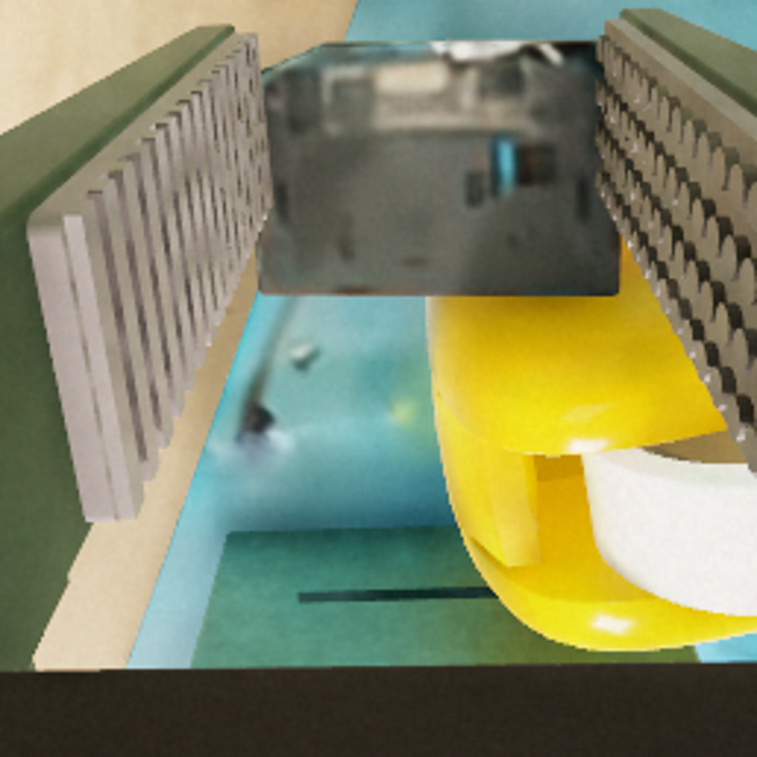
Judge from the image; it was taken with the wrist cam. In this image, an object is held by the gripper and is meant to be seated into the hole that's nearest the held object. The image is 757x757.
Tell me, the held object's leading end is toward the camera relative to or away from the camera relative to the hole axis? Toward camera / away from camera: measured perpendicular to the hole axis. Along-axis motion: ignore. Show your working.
Leading end at (434, 295), hole at (443, 593)
Gap along the axis ≈ 58.7 mm
Pushed straight in, it lands at (445, 645)
Its miss has a component of 52.2 px toward the camera
Scale that way ≈ 4.37 px/mm
Offset = 52.2 / 4.37 = 11.9 mm
Answer: Toward

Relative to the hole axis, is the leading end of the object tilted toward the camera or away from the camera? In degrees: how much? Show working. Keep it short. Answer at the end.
Leading end at (434, 295)
30 mm back along its center line: (425, 64)
If it were straight, that would be at (427, 67)
The difference has a component of 4.1 px away from the camera
At about 1.33 px/mm, that's 4.1 / 1.33 = 3.1 mm
Its rear end leans asin(3.1 / 30) = 6° that way, so its leading end points toward the camera
Answer: 6 deg toward

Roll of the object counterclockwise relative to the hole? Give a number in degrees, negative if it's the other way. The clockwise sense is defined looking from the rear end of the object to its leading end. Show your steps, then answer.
Across its leading end, its midline runs from (259, 296) to (619, 294)
Matched to the hole, that would run from (254, 303) to (616, 288)
So it's rolled about 7° clockwise
Answer: -7

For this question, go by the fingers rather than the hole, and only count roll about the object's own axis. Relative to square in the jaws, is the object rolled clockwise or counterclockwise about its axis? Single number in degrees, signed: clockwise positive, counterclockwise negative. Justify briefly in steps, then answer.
Across its leading end, its midline runs from (259, 296) to (619, 294)
Square in the fingers, that would run from (254, 302) to (616, 289)
So it's rolled about 6° clockwise
Answer: 6

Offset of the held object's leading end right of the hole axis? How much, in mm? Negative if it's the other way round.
0.1

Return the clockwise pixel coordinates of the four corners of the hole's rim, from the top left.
(297, 592), (589, 583), (592, 594), (295, 603)

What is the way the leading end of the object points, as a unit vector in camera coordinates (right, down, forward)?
[0.05, 0.96, 0.26]

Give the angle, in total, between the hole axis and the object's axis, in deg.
6

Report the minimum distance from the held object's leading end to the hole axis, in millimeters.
11.9
